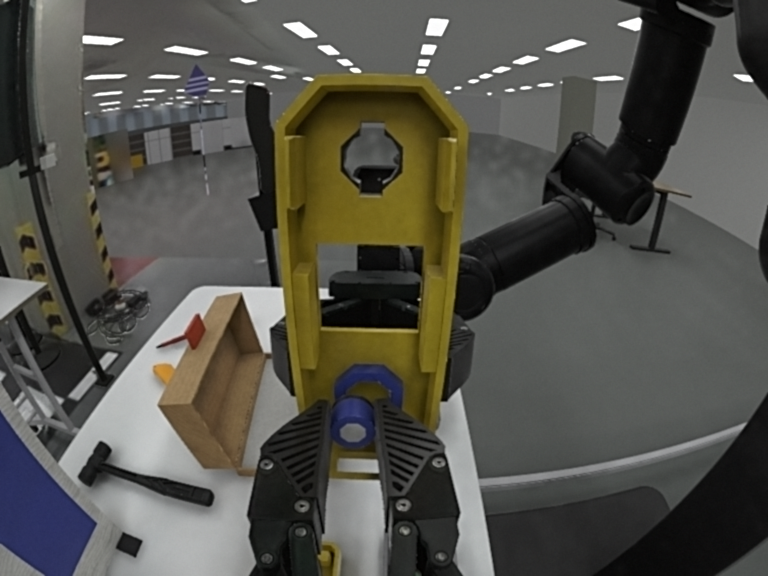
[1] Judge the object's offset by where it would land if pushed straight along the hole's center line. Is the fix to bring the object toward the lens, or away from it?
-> Toward the lens, 4 mm.
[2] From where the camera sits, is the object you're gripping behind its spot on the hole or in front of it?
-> Behind
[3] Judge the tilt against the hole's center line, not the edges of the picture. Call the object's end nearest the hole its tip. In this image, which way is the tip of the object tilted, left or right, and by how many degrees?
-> Left, 4 degrees
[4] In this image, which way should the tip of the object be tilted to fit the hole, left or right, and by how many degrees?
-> Right, 4 degrees
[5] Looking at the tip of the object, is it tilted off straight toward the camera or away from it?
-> Away
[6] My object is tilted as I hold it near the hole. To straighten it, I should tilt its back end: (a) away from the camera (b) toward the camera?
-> a
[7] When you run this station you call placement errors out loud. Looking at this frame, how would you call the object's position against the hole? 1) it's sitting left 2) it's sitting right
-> 1
